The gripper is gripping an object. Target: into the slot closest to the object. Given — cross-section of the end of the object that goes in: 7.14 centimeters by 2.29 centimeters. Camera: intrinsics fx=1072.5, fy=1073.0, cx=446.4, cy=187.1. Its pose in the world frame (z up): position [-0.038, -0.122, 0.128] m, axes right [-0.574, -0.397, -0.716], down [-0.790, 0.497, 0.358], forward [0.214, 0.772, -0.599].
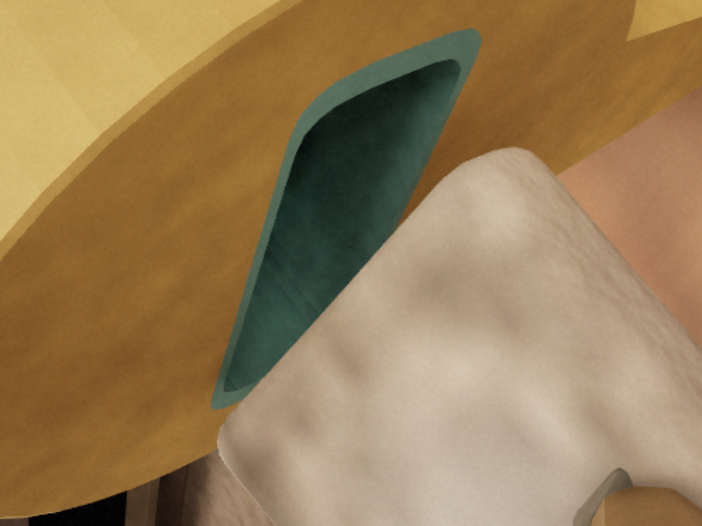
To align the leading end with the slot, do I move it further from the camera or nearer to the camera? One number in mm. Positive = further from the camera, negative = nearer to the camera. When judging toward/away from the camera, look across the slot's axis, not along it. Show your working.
Leading end at (349, 292), slot at (328, 247)
Gap along the axis ≈ 8.5 mm
Pushed straight in, it lands at (316, 251)
Its miss has a component of 4.9 px nearer to the camera
Scale that way ≈ 2.29 px/mm
Offset = 4.9 / 2.29 = 2.1 mm
Answer: +2.1

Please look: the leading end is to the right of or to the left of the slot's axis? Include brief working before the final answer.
Leading end at (349, 292), slot at (328, 247)
Gap along the axis ≈ 8.5 mm
Pushed straight in, it lands at (316, 251)
Its miss has a component of 11.9 px to the left
Scale that way ≈ 6.58 px/mm
Offset = 11.9 / 6.58 = 1.8 mm
Answer: Left

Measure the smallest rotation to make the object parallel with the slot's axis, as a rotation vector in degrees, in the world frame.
[-1, 4, 6]

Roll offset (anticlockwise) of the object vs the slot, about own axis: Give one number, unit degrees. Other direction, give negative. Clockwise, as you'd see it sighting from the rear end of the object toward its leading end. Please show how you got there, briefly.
Across its leading end, its midline runs from (243, 409) to (482, 146)
Matched to the slot, that would run from (290, 380) to (431, 171)
So it's rolled about 19° clockwise
Answer: -19

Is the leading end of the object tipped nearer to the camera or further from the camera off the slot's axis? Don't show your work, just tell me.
Nearer

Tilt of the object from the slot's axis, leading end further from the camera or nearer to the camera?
Nearer

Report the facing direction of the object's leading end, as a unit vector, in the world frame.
[1.00, 0.04, 0.07]

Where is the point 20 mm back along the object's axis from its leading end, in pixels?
(434, 397)

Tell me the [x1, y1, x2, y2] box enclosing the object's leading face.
[218, 139, 500, 420]

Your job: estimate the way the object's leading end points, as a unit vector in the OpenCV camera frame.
[-0.64, -0.75, 0.20]
